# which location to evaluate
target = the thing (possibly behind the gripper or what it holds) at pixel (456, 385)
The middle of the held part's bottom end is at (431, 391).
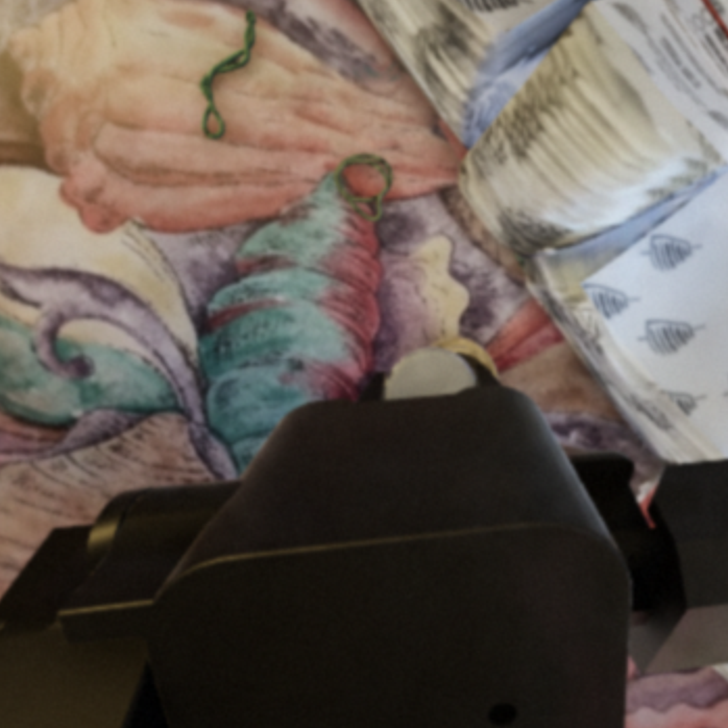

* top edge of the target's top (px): (456, 347)
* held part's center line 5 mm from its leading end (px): (431, 394)
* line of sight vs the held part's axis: 16°
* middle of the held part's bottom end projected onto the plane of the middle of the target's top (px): (431, 390)

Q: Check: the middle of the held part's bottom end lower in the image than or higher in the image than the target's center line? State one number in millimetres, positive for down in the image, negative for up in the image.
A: 1.8

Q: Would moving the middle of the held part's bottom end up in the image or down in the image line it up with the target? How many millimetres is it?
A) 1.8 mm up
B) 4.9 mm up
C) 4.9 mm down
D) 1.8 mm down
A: A

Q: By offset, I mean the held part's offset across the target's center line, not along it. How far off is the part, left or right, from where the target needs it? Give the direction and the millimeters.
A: 10.9 mm left
